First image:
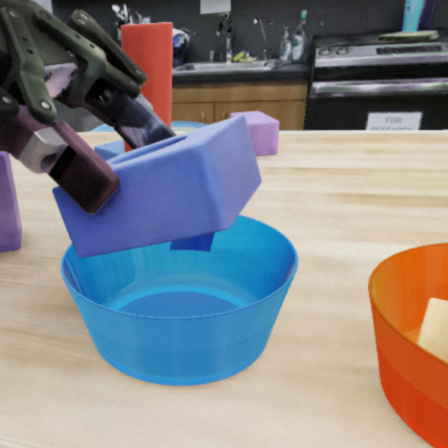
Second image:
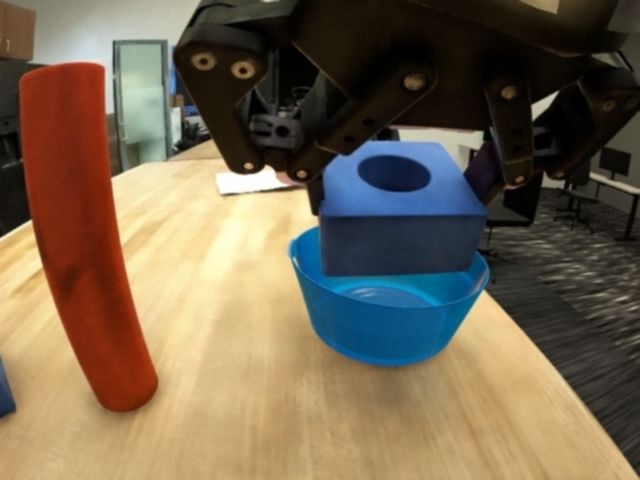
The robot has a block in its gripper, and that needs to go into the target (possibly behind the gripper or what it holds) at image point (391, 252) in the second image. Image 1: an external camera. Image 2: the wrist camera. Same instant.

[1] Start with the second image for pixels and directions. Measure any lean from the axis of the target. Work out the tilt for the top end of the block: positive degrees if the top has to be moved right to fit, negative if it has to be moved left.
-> -2°
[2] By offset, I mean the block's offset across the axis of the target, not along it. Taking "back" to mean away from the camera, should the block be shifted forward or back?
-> back
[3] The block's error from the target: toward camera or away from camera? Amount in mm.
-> Toward camera, 2.9 mm.
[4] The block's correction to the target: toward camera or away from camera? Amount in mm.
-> Away from camera, 2.9 mm.
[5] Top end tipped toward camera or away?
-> toward
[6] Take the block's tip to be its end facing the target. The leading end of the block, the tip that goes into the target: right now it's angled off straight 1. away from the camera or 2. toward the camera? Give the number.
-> 1
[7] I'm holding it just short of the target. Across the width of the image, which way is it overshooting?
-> To the left.
